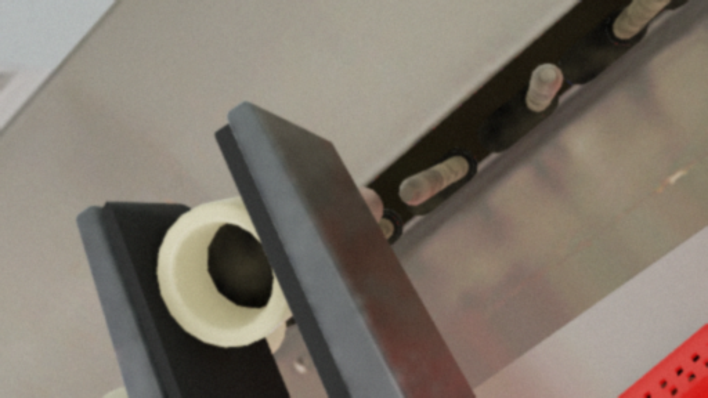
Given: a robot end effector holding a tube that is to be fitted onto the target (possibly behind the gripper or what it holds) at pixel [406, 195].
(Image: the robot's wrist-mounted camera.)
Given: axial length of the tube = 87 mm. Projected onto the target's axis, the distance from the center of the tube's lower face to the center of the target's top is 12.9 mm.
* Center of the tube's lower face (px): (361, 208)
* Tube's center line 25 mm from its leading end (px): (337, 220)
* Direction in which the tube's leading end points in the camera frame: [0.25, -0.10, 0.96]
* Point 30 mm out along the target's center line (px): (384, 207)
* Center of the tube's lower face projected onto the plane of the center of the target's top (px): (372, 203)
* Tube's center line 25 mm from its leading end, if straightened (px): (335, 221)
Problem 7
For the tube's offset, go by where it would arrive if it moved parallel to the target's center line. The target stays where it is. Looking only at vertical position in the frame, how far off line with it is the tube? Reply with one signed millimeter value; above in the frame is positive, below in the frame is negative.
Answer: -3 mm
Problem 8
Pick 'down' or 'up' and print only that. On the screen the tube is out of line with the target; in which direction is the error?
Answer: down
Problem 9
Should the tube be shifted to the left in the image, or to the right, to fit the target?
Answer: It should be shifted to the right.
